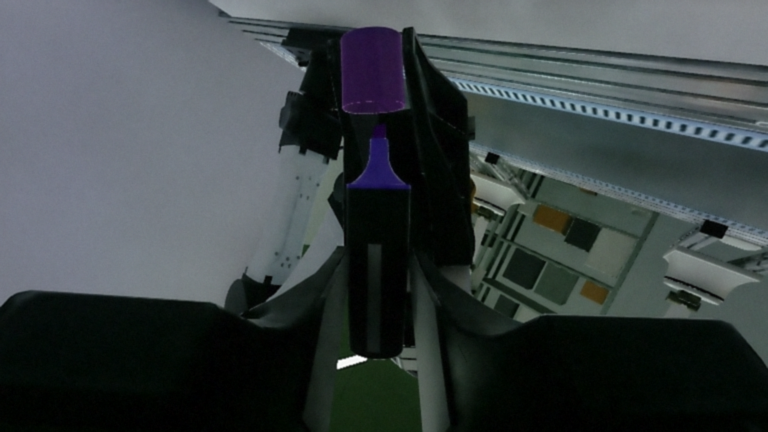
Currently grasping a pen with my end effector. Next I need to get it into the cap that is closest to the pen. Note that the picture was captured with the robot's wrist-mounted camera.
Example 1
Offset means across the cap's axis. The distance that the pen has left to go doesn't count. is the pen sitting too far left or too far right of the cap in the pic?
too far right
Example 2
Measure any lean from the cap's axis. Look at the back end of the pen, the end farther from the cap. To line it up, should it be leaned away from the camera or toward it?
Toward it
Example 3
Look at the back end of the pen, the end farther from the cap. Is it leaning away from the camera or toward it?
Away
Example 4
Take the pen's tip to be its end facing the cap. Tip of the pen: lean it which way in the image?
Left
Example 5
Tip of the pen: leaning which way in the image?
Right
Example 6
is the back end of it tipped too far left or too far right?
left
